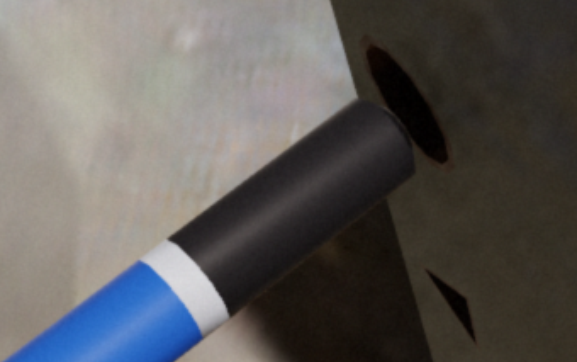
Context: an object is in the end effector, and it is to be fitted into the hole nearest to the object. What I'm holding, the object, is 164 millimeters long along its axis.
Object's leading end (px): [397, 127]
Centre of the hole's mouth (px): [406, 105]
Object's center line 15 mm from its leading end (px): [248, 241]
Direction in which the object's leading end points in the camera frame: [0.72, -0.62, 0.31]
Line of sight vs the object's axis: 70°
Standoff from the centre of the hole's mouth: 3 mm
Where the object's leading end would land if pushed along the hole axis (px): [426, 108]
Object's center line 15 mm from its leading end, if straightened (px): [237, 233]
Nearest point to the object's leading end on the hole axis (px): [378, 123]

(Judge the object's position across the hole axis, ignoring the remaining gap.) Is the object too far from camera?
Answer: No

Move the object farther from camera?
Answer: Yes

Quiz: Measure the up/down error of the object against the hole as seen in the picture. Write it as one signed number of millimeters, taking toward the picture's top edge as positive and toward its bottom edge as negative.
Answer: -1 mm

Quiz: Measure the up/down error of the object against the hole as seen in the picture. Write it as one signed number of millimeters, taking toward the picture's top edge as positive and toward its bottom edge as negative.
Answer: -1 mm

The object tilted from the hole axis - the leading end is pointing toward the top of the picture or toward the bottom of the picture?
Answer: Up

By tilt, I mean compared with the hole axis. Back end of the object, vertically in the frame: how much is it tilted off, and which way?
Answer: 3°, down

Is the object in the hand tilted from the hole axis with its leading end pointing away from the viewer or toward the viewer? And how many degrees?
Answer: 7° away
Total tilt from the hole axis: 8°
